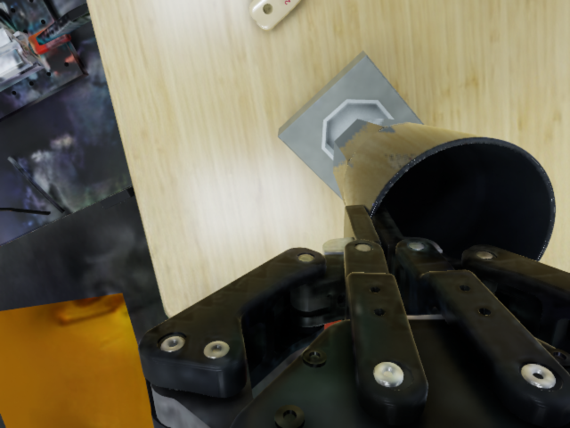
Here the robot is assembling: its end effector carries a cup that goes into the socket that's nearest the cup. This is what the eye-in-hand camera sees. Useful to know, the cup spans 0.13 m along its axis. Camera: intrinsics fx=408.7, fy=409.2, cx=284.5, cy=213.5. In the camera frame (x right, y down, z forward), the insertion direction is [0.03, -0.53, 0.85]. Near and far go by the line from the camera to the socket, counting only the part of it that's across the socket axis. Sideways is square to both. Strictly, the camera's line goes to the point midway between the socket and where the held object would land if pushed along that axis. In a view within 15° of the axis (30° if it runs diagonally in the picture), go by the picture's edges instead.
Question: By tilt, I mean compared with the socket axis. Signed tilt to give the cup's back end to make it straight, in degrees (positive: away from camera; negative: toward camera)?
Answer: +6°
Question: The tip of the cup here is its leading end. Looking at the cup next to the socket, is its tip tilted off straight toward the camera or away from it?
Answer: Its tip is tilted off away from the camera.
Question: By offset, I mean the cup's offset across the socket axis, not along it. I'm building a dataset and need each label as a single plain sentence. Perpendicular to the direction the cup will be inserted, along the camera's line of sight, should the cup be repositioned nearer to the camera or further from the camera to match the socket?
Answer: It should be repositioned further from the camera.
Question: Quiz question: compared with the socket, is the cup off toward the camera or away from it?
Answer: Toward it
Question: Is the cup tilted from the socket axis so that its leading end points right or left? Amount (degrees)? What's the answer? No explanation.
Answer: Left, 10°
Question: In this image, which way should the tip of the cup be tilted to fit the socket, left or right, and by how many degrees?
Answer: Right, 10 degrees
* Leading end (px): (368, 155)
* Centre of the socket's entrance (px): (358, 135)
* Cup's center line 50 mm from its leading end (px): (393, 177)
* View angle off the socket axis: 23°
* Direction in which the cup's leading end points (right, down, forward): [-0.09, -0.38, 0.92]
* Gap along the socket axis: 5.9 cm
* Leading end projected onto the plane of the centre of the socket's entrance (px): (358, 125)
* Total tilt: 12°
